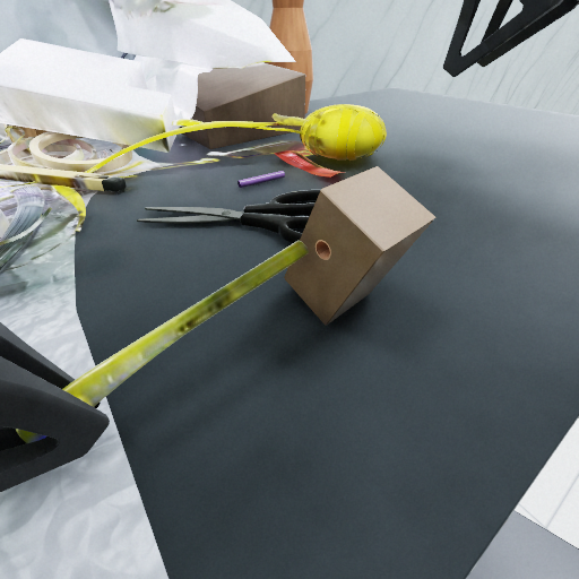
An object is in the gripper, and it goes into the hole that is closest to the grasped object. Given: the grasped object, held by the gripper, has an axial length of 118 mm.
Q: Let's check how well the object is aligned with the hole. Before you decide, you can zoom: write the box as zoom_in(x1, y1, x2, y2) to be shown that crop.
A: zoom_in(210, 190, 330, 310)
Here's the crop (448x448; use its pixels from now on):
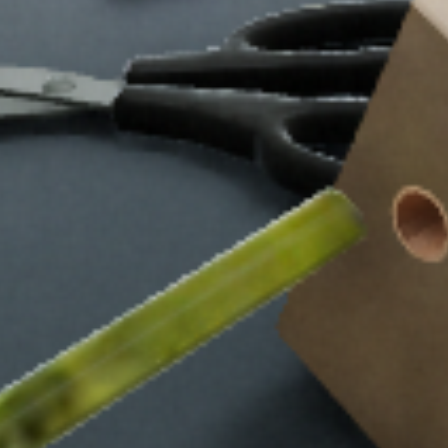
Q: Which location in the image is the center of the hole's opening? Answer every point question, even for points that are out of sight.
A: [421, 224]
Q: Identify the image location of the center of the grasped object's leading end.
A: [350, 210]
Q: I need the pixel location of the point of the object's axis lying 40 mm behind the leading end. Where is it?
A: [82, 388]
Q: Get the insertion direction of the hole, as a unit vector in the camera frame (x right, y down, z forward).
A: [0.74, -0.44, 0.51]
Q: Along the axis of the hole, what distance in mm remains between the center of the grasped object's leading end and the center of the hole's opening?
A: 6.3 mm
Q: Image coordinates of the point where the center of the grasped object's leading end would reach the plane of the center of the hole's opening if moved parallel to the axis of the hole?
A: [386, 191]
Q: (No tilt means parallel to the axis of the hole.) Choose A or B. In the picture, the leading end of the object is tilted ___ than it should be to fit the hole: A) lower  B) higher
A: B
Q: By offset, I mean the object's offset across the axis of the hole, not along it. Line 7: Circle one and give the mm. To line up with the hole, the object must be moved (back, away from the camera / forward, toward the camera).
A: Forward, toward the camera, 3.0 mm
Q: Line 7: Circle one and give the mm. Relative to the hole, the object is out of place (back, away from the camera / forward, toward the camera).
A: Back, away from the camera, 3.0 mm
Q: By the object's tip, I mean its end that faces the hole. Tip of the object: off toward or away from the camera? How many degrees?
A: Toward, 5°
